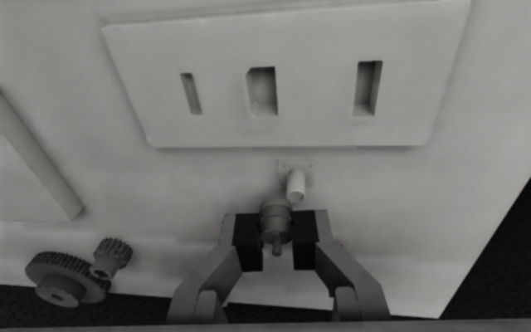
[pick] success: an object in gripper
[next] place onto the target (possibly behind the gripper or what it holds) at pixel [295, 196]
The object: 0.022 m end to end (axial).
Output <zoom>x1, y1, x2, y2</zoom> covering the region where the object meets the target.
<zoom>230, 180, 330, 280</zoom>
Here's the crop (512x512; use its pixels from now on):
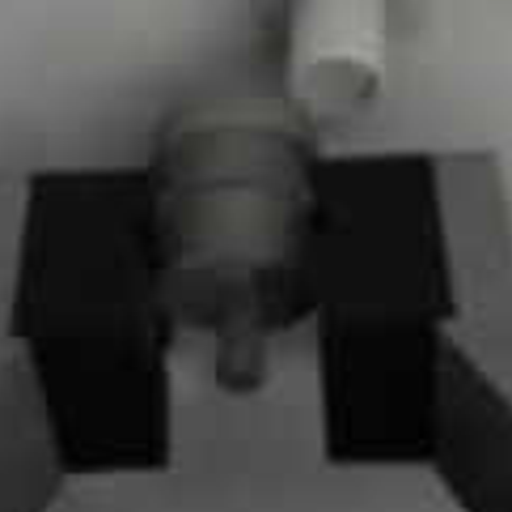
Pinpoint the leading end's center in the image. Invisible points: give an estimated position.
(234, 136)
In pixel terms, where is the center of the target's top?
(335, 86)
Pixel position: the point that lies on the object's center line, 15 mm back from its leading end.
(238, 297)
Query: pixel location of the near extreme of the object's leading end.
(238, 86)
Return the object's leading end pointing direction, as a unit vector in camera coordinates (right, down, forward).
[0.01, -0.74, 0.67]
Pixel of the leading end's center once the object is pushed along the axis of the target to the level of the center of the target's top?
(238, 104)
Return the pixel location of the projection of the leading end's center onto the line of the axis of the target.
(333, 119)
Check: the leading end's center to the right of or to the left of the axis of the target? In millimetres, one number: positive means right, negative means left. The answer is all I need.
-8.2
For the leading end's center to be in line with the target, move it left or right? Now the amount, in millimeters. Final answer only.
8.2 mm right
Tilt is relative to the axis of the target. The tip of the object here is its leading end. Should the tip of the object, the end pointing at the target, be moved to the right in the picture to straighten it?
Yes
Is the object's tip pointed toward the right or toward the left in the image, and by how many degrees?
Toward the left, 6.6°
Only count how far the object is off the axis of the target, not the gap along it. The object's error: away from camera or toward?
Away from the camera.
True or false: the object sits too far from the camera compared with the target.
True
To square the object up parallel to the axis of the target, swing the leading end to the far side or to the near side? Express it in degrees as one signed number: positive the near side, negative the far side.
-8.4
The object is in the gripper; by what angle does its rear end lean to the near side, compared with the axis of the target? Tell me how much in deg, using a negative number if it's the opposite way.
-8.4
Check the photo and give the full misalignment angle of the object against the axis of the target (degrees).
10.7
